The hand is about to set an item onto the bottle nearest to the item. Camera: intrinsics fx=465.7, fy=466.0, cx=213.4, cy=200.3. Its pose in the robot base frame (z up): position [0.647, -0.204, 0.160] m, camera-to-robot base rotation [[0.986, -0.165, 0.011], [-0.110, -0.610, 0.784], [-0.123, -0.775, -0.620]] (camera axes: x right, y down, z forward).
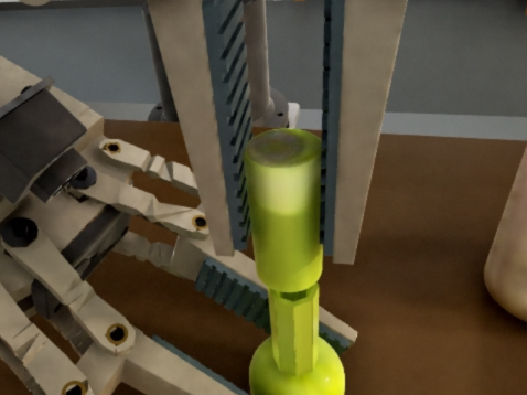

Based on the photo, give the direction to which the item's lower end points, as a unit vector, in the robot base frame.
[0.00, -0.02, -1.00]
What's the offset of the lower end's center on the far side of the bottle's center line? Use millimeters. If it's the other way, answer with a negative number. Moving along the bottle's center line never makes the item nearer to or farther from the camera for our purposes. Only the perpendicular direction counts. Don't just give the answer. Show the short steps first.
Lower end at (288, 269), bottle at (292, 285)
Gap along the axis ≈ 2.9 mm
Pushed straight on, it lands at (289, 276)
Its miss has a component of 8.8 px farther from the camera
Scale that way ≈ 2.97 px/mm
Offset = 8.8 / 2.97 = 3.0 mm
Final answer: 3.0
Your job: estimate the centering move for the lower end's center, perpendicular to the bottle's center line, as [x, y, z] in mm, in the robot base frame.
[0.3, -3.1, 0.0]
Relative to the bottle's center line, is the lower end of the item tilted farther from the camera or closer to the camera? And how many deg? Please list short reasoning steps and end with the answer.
If it were straight, the item would be seen about 43° from end-on
It's seen about 43° from end-on
Its tail end leans 43 - 43 = 0°
Final answer: 0°
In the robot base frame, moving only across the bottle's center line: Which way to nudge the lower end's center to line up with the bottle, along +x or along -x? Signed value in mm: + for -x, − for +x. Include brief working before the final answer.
Move right ≈ 0.9 mm, along [0.98, -0.21, 0.00]
Move farther from the camera ≈ -3.0 mm, along [0.21, 0.98, 0.00]
x: 0.9 × 0.98 + -3.0 × 0.21 = 0.3 mm
Final answer: -0.3
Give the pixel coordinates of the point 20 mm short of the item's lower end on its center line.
(286, 208)
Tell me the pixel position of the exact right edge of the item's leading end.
(322, 268)
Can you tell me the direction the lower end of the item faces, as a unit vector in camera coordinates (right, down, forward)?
[0.13, 0.78, 0.61]
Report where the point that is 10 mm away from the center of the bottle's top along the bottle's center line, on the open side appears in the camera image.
(292, 258)
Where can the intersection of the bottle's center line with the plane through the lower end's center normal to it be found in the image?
(292, 277)
